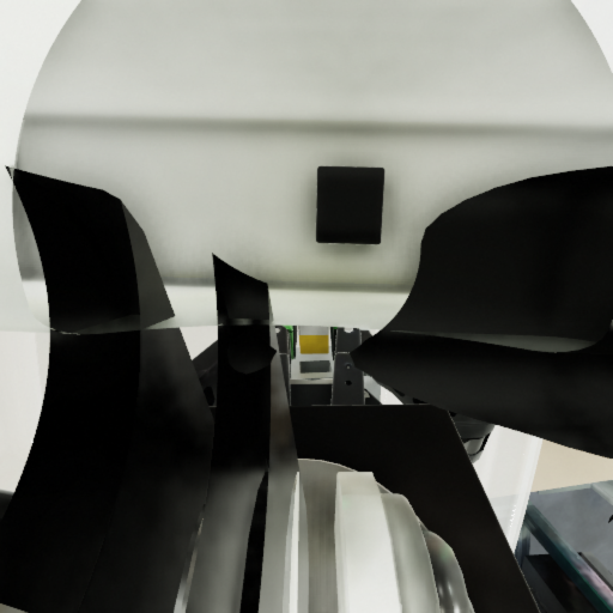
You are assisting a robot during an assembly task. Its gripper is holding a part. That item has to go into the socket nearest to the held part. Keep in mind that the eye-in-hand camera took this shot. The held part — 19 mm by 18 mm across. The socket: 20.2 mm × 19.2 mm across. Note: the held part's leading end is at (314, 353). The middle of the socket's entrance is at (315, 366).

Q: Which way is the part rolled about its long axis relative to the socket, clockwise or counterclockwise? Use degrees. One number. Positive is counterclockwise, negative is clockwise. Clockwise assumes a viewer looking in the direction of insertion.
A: -4.8

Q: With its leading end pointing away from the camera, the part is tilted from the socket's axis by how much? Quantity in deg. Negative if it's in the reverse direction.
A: -5.1

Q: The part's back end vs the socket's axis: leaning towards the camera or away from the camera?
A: Away

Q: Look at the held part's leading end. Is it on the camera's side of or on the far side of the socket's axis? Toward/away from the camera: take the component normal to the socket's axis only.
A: Far side

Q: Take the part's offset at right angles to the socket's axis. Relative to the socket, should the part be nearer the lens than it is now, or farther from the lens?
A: Nearer

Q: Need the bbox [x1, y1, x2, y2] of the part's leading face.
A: [299, 352, 329, 354]

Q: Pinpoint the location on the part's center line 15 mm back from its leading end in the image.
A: (314, 331)

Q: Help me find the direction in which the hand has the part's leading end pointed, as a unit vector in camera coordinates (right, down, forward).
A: [0.02, 0.99, 0.12]

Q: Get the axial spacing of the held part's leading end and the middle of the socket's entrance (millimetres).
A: 6.4 mm

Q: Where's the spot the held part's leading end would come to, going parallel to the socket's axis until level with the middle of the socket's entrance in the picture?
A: (314, 362)

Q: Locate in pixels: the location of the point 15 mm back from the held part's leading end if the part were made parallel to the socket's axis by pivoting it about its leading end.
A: (314, 332)

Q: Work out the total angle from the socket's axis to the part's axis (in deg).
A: 5.1°
